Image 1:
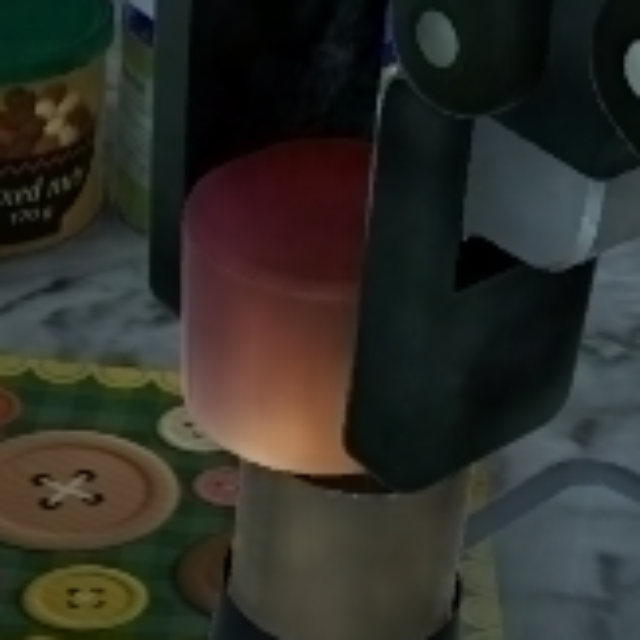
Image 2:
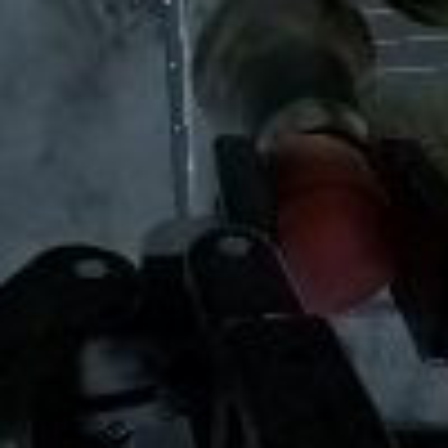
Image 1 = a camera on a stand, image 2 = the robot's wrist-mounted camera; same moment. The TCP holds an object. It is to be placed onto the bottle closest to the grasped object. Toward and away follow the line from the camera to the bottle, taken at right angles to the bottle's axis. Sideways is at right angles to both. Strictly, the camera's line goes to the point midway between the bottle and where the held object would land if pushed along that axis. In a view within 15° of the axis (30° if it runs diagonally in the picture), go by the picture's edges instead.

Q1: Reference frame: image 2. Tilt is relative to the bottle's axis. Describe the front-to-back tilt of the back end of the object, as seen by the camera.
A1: Leaning away from the camera

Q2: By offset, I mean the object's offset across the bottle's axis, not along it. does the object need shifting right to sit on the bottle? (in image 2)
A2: yes

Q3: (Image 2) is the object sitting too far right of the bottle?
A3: no
